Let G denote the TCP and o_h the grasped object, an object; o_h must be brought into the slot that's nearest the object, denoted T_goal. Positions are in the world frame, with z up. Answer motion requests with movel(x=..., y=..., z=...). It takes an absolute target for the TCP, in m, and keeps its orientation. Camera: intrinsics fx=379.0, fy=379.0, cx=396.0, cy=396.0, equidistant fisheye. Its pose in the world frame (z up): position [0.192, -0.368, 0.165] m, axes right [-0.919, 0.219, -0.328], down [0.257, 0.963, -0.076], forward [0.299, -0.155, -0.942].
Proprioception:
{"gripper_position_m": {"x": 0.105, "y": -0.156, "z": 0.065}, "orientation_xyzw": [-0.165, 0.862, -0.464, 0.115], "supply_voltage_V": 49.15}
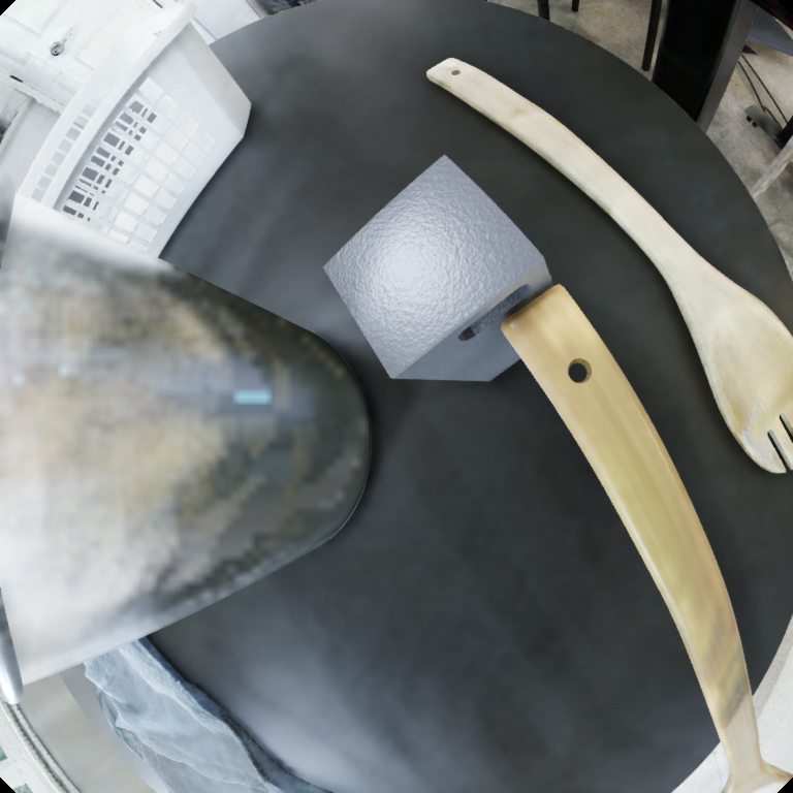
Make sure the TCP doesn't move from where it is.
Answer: movel(x=0.105, y=-0.156, z=0.065)
